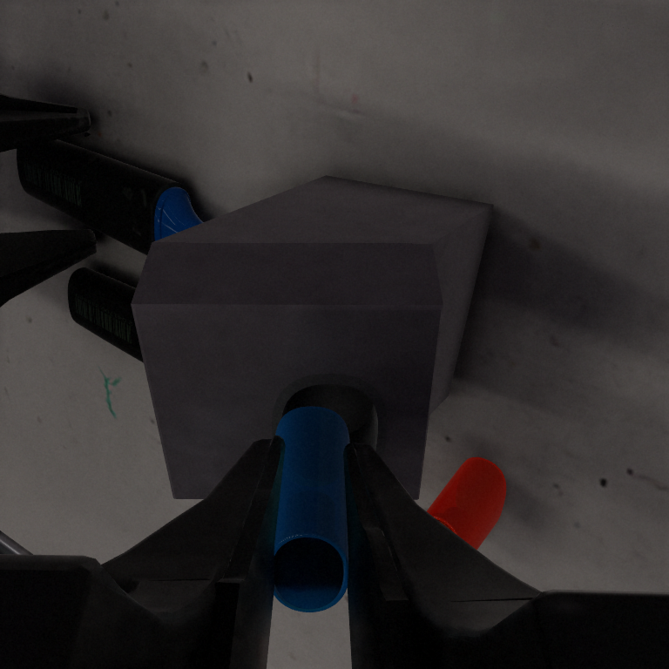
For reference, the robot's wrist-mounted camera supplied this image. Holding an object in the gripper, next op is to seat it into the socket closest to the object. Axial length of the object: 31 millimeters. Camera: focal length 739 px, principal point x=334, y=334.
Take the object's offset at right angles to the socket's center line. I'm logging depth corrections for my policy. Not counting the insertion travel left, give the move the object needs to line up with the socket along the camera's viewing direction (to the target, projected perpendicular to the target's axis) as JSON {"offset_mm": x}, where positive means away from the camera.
{"offset_mm": 4}

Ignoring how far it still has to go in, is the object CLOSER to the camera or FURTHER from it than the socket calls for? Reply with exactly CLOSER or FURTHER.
CLOSER

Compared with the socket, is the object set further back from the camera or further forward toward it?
Further forward

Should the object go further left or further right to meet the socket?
right

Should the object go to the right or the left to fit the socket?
It should go to the right.

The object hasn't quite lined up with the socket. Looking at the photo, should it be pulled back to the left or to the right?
It should be pulled back to the right.
